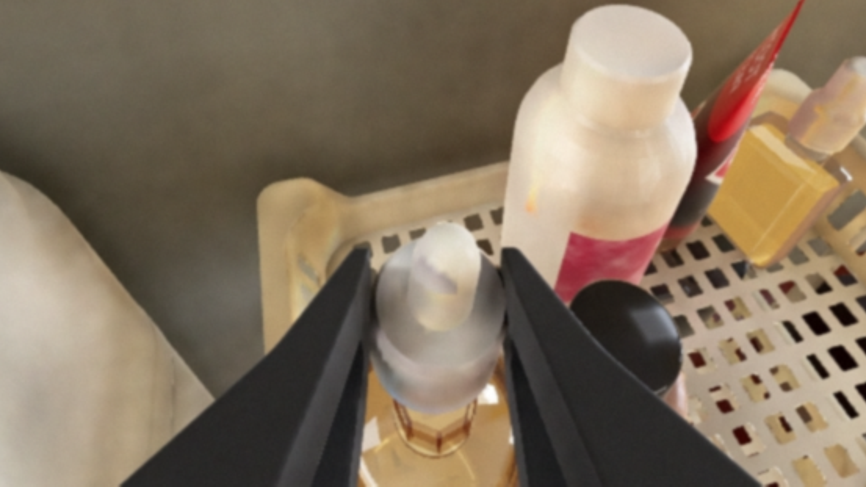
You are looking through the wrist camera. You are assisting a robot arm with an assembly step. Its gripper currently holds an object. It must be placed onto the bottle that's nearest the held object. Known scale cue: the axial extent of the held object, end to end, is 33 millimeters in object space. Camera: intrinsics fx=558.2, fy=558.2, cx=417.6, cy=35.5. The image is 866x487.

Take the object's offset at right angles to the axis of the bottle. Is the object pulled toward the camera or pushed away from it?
pulled
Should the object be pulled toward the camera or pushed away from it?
pushed
